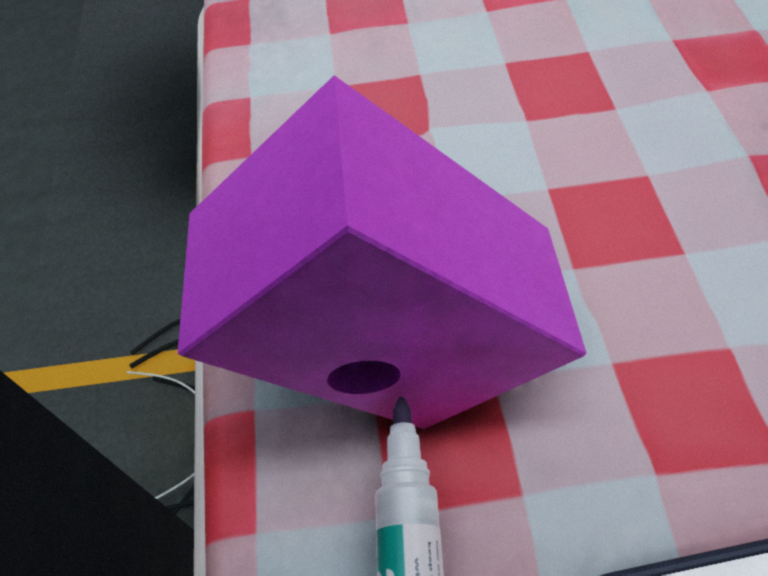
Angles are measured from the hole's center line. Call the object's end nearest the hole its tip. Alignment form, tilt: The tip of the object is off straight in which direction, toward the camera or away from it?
The tip is off straight by 2.5° toward the camera.
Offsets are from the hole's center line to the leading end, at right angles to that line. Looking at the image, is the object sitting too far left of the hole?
No
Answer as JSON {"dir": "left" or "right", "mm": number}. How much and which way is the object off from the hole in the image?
{"dir": "right", "mm": 10}
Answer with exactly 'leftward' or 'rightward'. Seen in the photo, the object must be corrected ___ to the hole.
leftward
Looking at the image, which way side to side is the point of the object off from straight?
Right
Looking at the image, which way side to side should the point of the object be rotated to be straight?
Left
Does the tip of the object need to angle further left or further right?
Further left
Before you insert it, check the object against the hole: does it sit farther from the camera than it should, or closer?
Farther
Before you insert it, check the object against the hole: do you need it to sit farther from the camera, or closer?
Closer
